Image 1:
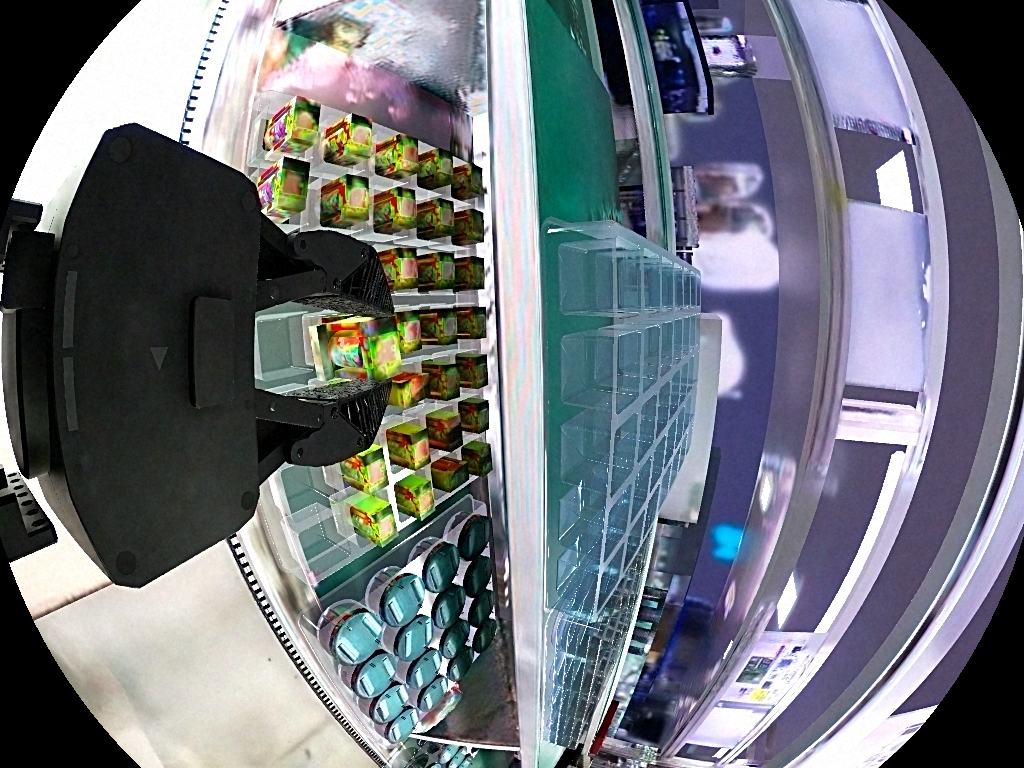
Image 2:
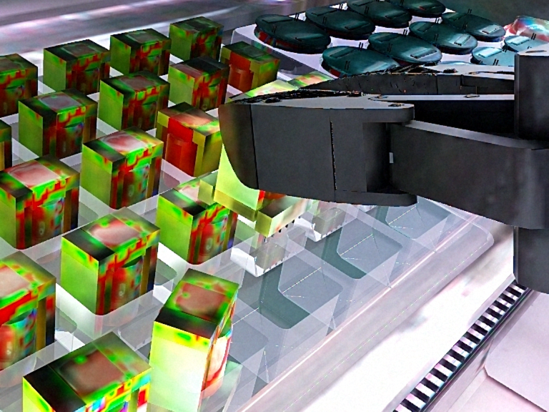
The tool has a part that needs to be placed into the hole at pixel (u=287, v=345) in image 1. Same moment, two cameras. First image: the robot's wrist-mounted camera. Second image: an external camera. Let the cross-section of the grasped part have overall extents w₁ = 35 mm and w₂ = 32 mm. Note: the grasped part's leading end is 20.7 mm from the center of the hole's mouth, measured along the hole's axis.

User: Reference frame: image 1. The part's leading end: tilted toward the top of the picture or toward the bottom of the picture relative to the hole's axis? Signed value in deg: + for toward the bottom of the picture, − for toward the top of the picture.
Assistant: 0
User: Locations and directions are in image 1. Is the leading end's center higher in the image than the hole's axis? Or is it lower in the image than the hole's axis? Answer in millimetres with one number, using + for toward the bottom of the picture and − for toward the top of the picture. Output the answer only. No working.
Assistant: 1
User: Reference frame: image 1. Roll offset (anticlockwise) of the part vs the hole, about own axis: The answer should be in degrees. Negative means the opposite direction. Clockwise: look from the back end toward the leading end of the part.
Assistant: 5
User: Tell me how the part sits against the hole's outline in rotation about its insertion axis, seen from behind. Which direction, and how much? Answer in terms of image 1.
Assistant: Counterclockwise, 5 degrees
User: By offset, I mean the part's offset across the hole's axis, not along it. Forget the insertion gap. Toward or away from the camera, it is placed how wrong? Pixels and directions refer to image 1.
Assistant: Too far away from the camera
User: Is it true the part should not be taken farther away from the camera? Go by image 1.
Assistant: Yes
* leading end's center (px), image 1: (332, 346)
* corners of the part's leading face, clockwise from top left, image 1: (308, 331), (348, 322), (354, 361), (315, 373)
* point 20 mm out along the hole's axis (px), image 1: (301, 345)
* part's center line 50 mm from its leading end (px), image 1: (383, 348)
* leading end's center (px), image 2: (253, 213)
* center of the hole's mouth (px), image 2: (278, 282)
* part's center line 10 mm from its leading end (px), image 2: (257, 192)
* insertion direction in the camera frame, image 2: [-0.18, 0.83, 0.53]
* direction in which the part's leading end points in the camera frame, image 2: [-0.18, 0.83, 0.53]
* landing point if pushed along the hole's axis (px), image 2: (245, 253)
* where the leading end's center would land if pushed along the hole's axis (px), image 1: (315, 346)
